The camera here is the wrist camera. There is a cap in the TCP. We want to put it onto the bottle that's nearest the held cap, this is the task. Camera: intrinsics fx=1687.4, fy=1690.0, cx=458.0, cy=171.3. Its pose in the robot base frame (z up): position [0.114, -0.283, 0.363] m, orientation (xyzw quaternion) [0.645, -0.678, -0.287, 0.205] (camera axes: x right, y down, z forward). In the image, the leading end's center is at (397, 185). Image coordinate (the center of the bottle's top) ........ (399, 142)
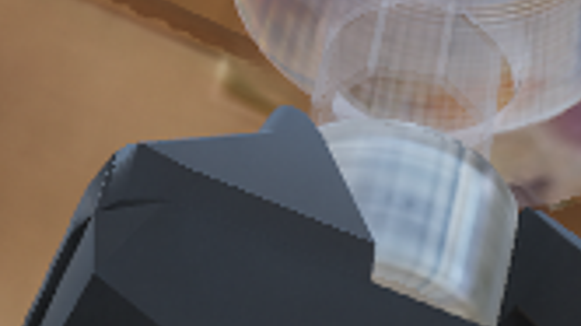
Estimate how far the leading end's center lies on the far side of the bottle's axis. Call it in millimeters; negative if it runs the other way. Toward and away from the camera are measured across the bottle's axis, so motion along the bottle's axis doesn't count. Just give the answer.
-1

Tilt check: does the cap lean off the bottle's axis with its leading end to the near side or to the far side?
Near side

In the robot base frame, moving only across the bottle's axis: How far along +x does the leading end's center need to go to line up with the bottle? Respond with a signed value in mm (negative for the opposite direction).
-1

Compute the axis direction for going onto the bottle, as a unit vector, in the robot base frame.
[0.00, 0.00, -1.00]

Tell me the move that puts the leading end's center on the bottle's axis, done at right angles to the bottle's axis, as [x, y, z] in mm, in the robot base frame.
[-0.6, 0.9, 0.0]

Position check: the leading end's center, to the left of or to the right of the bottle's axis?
Right
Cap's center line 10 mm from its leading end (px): (381, 255)
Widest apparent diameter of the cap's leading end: 228 px
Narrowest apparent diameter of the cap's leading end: 129 px
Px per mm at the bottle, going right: 8.2
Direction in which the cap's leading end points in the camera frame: [0.16, -0.80, 0.58]
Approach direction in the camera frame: [0.09, -0.65, 0.75]
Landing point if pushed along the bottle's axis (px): (406, 138)
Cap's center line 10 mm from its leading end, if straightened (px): (387, 243)
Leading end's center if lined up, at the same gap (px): (391, 189)
